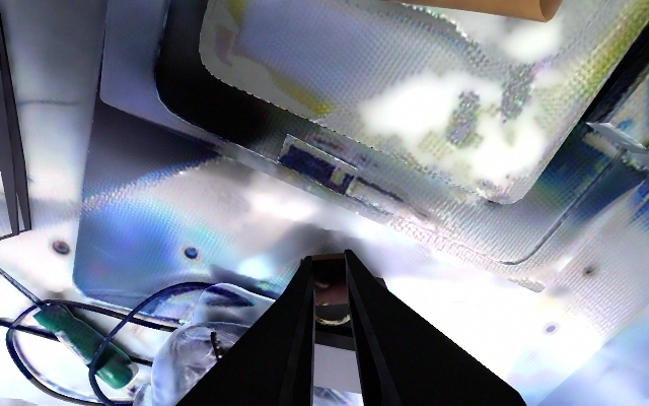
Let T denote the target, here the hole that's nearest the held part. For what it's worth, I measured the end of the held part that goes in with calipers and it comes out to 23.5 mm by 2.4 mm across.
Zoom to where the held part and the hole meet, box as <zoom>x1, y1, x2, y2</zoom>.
<zoom>290, 240, 420, 370</zoom>
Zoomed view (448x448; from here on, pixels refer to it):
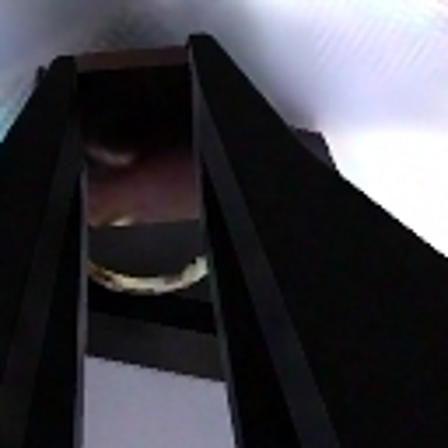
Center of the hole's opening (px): [144, 305]
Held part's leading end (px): [150, 291]
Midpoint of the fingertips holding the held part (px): [134, 81]
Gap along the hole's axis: 3.0 mm
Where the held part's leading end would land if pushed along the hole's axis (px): [145, 305]
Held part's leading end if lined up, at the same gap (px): [150, 291]
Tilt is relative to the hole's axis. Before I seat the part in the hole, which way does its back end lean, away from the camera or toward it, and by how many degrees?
Toward the camera, by 15 degrees.
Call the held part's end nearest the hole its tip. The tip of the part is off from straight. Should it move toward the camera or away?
toward
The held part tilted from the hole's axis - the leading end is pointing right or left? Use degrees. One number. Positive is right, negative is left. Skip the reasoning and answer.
+16
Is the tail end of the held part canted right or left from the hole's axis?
Left
